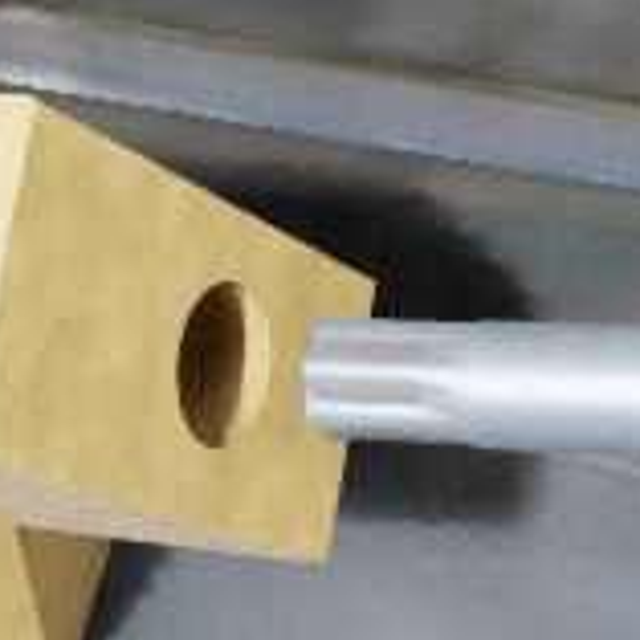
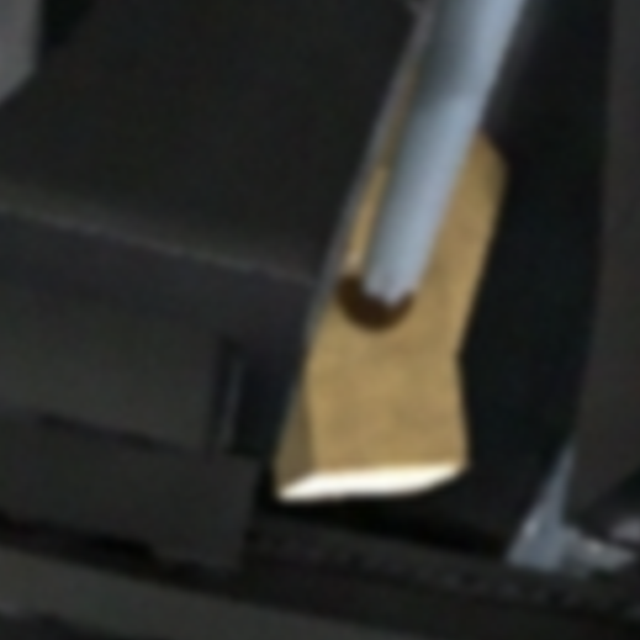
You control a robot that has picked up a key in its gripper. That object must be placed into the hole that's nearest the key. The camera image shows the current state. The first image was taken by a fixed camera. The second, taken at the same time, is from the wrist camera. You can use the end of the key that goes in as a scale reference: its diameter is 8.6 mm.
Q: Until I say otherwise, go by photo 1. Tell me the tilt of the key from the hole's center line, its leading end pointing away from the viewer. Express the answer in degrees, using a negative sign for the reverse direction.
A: -12
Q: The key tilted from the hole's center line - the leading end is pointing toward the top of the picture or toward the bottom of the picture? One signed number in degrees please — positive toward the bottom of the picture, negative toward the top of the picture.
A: 2
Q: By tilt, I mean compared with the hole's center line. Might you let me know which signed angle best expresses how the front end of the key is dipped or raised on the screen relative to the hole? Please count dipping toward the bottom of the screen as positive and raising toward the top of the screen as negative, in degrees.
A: +2°
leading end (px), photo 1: (315, 378)
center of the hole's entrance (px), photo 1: (224, 365)
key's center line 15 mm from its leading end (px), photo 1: (528, 387)
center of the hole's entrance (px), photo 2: (374, 291)
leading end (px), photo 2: (387, 277)
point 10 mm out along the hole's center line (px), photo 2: (390, 277)
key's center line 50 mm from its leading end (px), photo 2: (444, 111)
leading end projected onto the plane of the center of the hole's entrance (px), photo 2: (376, 287)
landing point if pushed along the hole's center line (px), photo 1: (227, 370)
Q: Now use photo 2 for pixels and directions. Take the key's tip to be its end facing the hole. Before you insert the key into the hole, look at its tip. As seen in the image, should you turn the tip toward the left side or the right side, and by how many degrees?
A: The left side, 6 degrees
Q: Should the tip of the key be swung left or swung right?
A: It should be swung left.
